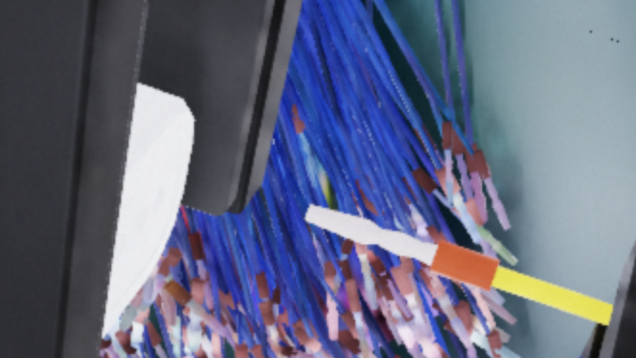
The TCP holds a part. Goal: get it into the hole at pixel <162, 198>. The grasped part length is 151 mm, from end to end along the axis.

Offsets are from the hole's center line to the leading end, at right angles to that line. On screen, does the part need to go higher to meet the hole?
No
